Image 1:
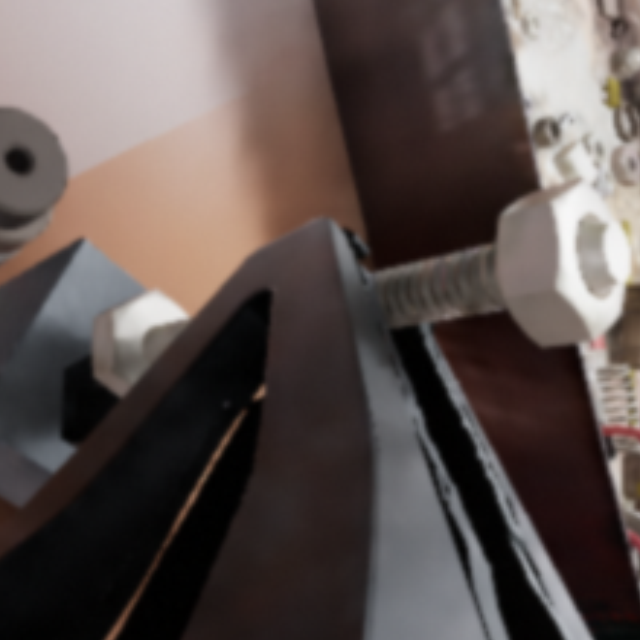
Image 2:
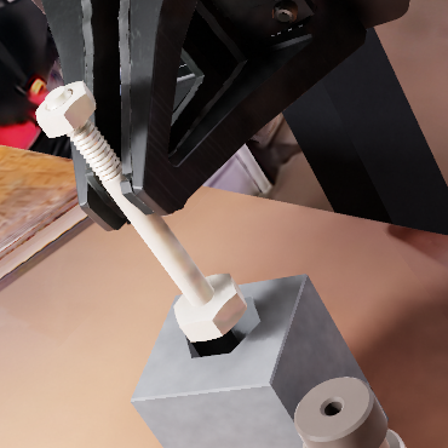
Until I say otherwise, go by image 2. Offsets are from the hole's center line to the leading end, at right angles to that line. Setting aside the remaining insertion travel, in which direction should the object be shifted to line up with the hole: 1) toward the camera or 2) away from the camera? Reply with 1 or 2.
2
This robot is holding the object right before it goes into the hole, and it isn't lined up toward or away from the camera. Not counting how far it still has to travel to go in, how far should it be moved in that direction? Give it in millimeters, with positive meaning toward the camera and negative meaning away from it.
-7.7 mm
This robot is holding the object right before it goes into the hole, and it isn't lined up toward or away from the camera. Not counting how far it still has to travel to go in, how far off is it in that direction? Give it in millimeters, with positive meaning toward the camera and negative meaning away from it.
+7.7 mm
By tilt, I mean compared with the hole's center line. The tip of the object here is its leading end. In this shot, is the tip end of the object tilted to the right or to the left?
It's tilted to the right.
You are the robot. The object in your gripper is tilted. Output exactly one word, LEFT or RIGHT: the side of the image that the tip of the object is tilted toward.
RIGHT
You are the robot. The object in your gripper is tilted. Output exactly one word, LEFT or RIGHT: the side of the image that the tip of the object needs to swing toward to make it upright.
LEFT
